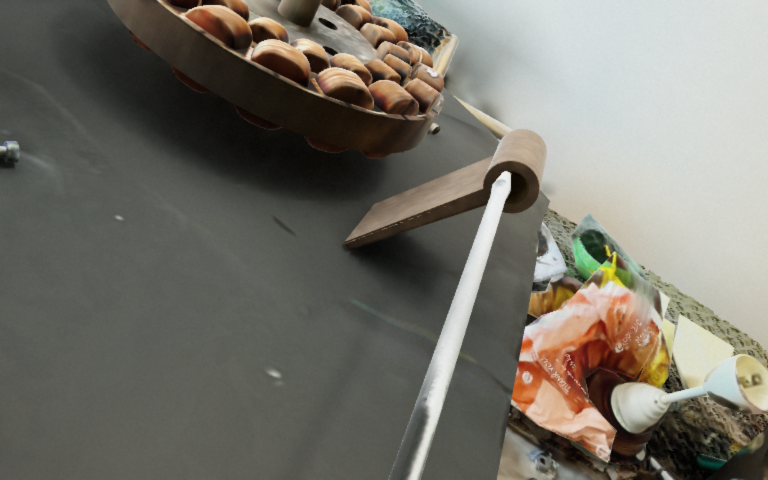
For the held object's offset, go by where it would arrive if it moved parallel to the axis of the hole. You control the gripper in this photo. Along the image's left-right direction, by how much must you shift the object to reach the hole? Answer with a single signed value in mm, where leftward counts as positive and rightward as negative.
-3 mm
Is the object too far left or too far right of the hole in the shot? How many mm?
Left, 3 mm
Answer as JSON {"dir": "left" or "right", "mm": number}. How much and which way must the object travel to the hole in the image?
{"dir": "right", "mm": 3}
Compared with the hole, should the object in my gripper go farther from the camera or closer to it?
It should go farther from the camera.
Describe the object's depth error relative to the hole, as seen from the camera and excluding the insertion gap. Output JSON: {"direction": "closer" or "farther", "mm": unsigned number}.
{"direction": "closer", "mm": 6}
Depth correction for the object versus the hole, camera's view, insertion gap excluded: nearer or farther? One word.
farther
